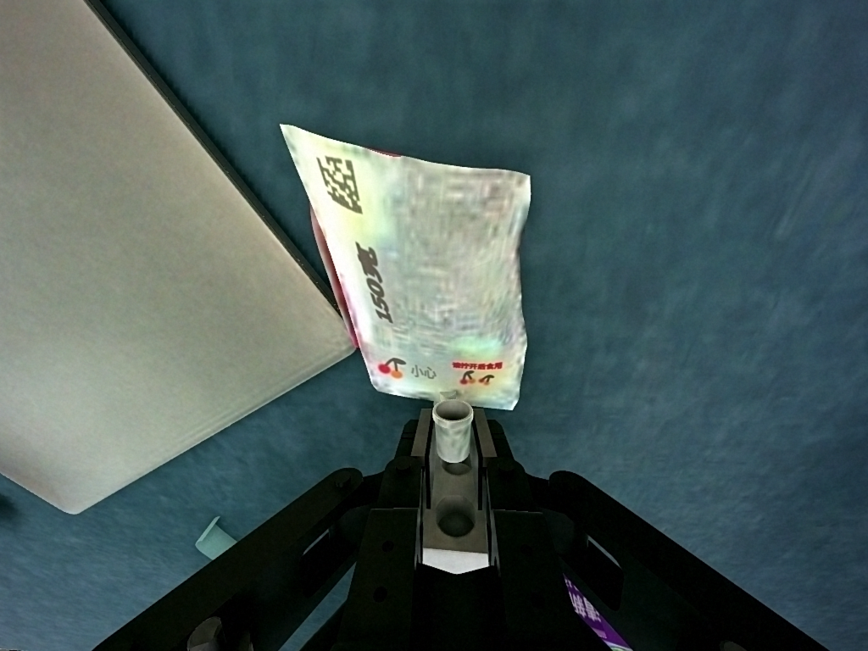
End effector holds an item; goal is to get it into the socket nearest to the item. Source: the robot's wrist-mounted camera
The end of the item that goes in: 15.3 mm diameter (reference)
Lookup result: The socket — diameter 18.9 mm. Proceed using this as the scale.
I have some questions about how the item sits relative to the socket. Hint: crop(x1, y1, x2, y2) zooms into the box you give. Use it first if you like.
crop(370, 380, 570, 580)
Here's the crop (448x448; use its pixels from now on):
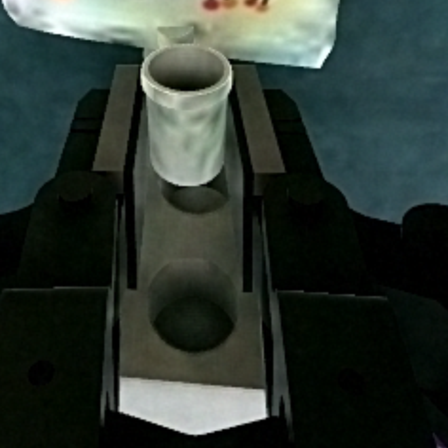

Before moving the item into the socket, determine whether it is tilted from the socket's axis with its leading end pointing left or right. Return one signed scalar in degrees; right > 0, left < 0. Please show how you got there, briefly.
Leading end at [187, 162]
20 mm back along its center line: [186, 75]
If it were straight, that would be at [184, 84]
The difference has a component of 2.2 px right
At about 5.3 px/mm, that's 2.2 / 5.3 = 0.4 mm
Its tail end leans asin(0.4 / 20) = 1° that way, so its leading end points left
Answer: -1

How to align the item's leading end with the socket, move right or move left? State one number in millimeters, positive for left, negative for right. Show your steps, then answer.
Leading end at [187, 162], socket at [192, 301]
Gap along the axis ≈ 28.7 mm
Pushed straight in, it lands at [190, 259]
Its miss has a component of 0.3 px left
Scale that way ≈ 4.73 px/mm
Offset = 0.3 / 4.73 = 0.1 mm
Answer: -0.1

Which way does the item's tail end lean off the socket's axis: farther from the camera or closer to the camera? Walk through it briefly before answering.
Leading end at [187, 162]
20 mm back along its center line: [186, 75]
If it were straight, that would be at [184, 84]
The difference has a component of 8.7 px farther from the camera
At about 3.68 px/mm, that's 8.7 / 3.68 = 2.4 mm
Its tail end leans asin(2.4 / 20) = 7° that way, so its leading end points closer to the camera
Answer: Farther

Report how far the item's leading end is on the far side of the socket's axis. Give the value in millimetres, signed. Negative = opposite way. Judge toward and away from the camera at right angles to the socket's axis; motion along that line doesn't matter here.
9.0

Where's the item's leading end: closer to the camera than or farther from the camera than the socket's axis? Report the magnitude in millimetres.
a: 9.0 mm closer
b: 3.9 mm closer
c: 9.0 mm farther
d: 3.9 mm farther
c
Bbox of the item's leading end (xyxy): [150, 137, 223, 190]
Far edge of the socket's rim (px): [190, 257]
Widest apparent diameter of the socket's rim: 96 px
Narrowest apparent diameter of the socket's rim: 92 px
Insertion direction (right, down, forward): [0.05, 0.92, 0.39]
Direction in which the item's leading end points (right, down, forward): [0.03, 0.96, 0.28]
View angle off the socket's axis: 32°
